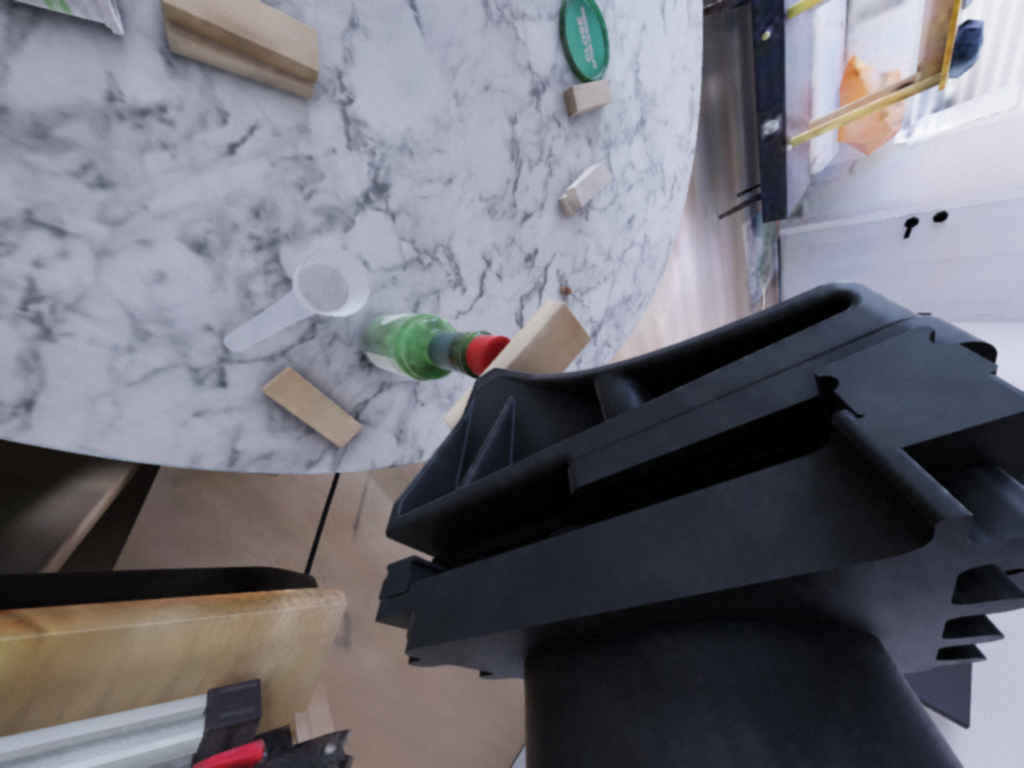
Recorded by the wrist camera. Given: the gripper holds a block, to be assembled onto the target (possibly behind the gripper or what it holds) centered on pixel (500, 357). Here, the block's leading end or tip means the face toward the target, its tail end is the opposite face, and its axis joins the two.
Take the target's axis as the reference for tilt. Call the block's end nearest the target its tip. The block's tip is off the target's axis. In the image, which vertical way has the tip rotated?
Up
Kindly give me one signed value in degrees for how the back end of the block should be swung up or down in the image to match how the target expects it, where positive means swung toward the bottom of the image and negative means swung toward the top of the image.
-10°
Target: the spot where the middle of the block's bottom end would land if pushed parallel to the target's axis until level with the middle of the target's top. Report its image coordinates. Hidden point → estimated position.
(497, 370)
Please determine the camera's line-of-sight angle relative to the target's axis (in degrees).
37
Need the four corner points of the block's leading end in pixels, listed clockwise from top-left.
(546, 299), (574, 334), (478, 444), (442, 417)
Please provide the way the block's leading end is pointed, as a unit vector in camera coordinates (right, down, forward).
[-0.44, -0.29, 0.85]
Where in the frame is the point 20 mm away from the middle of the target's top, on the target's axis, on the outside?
(526, 361)
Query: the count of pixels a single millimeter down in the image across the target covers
1.9
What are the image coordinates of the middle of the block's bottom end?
(512, 373)
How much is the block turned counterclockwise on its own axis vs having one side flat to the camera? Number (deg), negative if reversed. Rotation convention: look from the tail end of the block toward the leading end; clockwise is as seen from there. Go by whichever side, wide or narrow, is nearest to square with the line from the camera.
-12
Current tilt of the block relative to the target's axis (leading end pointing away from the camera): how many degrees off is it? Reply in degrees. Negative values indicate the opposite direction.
11
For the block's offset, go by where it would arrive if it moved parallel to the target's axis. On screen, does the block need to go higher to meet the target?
Yes
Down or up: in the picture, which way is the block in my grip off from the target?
down
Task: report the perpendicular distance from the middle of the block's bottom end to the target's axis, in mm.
6.8
